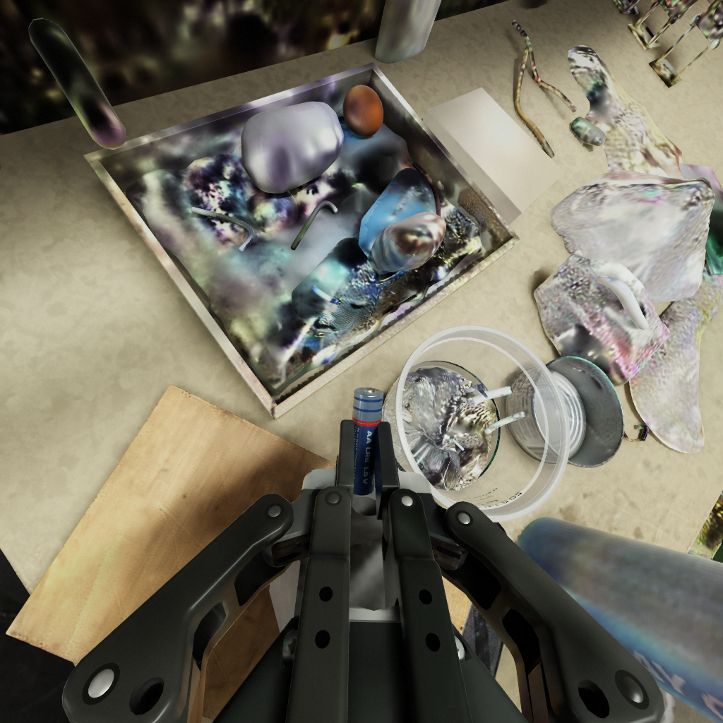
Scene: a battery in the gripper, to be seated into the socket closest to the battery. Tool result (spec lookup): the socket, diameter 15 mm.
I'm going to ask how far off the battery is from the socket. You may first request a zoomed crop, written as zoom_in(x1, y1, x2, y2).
zoom_in(270, 400, 470, 600)
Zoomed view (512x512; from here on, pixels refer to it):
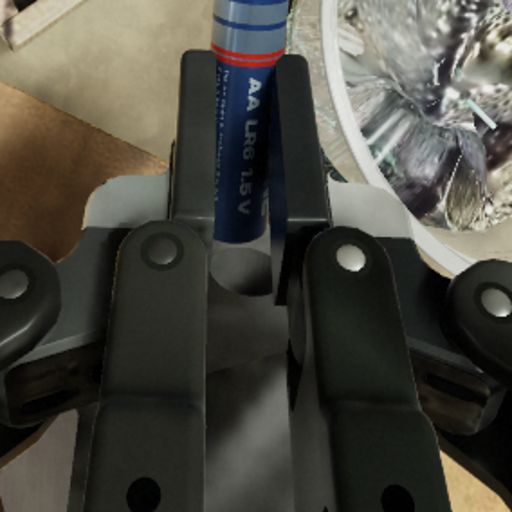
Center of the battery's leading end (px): [231, 224]
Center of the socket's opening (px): [247, 270]
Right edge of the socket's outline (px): [285, 277]
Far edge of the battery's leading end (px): [235, 205]
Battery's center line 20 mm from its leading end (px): [240, 126]
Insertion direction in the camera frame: [-0.14, 0.98, 0.17]
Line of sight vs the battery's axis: 59°
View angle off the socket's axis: 56°
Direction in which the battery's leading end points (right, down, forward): [-0.08, 0.98, 0.17]
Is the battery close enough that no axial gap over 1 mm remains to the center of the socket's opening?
No
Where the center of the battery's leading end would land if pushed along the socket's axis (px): [224, 273]
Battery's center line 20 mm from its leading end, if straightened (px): [246, 127]
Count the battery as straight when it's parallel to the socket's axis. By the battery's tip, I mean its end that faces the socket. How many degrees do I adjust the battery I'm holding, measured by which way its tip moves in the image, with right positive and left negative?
-4°
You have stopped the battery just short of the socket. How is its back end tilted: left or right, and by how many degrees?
Left, 4°
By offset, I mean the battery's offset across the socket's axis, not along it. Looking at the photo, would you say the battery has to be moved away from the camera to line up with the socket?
Yes
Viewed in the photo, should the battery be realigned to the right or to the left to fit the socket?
Right
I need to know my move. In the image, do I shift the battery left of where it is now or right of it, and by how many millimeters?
Right of it, 4.3 mm
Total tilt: 4°
